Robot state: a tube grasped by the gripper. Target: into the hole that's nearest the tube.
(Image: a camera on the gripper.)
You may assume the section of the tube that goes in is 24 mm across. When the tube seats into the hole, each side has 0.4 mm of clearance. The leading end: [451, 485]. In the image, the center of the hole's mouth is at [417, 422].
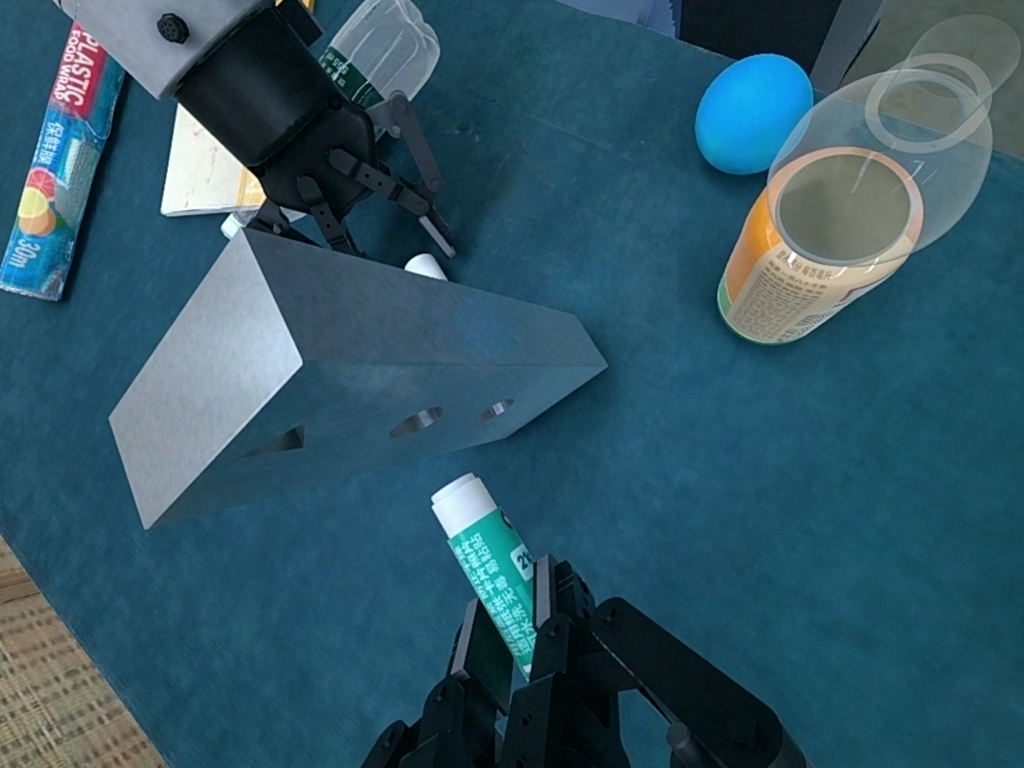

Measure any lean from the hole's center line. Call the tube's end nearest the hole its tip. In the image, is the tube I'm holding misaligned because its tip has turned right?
No
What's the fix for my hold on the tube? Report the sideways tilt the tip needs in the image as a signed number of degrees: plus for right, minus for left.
3.3°
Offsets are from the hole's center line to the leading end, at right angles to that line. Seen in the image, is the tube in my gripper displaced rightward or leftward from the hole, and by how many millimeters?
Rightward, 0.8 mm
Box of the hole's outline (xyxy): [389, 406, 444, 438]
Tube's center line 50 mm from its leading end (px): [520, 601]
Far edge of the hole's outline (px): [421, 429]
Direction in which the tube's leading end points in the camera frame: [-0.54, -0.82, 0.21]
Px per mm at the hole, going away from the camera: 0.7
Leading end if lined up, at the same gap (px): [450, 487]
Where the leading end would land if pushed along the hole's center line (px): [418, 420]
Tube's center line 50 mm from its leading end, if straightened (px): [513, 605]
